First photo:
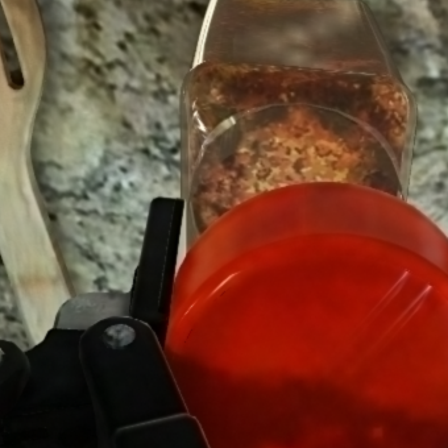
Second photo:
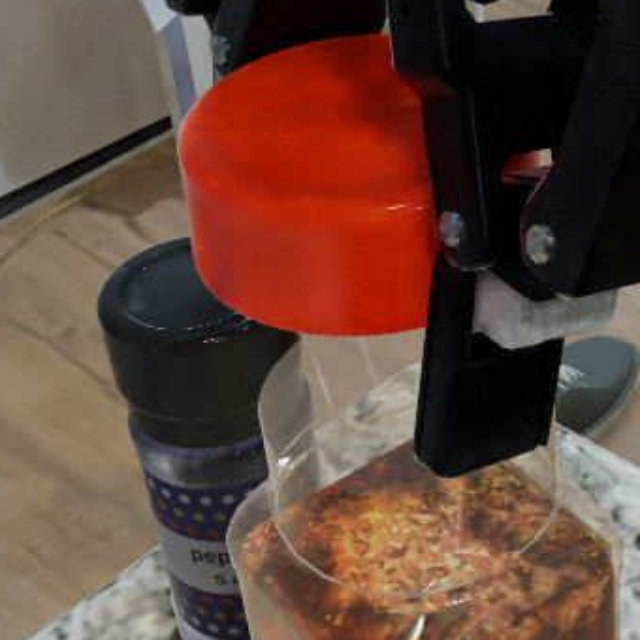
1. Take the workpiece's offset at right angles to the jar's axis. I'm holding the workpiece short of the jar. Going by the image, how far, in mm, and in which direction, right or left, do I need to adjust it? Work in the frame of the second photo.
2 mm, right
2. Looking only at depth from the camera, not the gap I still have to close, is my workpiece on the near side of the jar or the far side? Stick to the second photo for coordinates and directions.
It's on the far side.
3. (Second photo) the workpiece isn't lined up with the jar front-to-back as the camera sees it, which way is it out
back, away from the camera
